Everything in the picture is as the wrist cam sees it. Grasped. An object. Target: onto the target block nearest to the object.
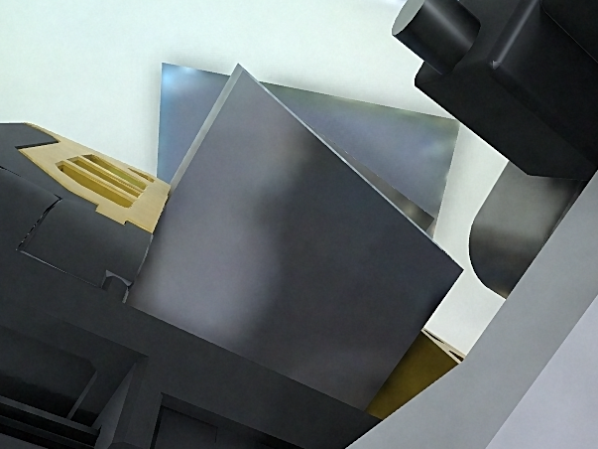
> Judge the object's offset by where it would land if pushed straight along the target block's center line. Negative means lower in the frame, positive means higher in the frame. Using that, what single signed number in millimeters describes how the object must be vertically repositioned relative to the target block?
-4.3 mm
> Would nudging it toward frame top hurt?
Yes
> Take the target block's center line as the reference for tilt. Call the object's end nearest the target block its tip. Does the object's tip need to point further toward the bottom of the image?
Yes
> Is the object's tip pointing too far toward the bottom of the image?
No
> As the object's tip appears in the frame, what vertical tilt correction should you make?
Tip tilted down
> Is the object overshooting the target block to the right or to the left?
left
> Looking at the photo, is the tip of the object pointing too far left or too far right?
It's pointing too far left.
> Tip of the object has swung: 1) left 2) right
1
